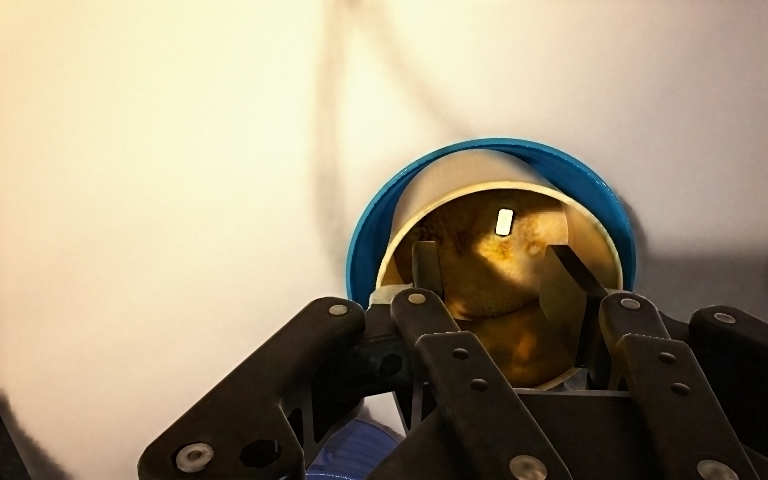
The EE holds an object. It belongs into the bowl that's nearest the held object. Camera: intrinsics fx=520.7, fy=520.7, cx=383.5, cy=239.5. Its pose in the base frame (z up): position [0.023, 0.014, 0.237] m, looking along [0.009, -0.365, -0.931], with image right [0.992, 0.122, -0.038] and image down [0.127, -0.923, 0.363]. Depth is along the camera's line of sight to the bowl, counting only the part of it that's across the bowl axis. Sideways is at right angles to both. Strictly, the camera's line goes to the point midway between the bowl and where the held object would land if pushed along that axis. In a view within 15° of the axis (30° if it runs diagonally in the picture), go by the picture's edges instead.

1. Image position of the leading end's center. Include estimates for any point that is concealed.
[474, 232]
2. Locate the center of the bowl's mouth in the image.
[488, 282]
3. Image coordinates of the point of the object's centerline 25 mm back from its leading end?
[483, 259]
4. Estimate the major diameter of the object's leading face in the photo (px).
169 px
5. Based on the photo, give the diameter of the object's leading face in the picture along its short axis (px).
155 px
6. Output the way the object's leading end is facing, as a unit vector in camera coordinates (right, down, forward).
[0.04, -0.39, 0.92]
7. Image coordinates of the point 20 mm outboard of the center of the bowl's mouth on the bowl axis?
[496, 305]
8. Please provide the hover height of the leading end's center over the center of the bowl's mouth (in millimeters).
3.8 mm
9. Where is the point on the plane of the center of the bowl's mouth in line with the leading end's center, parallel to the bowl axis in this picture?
[473, 228]
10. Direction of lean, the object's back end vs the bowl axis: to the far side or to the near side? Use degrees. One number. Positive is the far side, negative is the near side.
1
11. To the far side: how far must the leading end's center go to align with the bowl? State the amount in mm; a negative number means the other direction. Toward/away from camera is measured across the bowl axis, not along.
24.5
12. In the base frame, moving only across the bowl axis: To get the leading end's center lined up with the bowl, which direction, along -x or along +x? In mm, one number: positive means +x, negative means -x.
10.4
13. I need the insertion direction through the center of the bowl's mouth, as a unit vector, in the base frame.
[0.00, 0.00, -1.00]
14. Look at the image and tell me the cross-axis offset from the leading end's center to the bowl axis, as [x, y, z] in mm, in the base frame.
[10.4, -22.2, 0.0]
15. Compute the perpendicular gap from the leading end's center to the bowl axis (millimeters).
24.5 mm
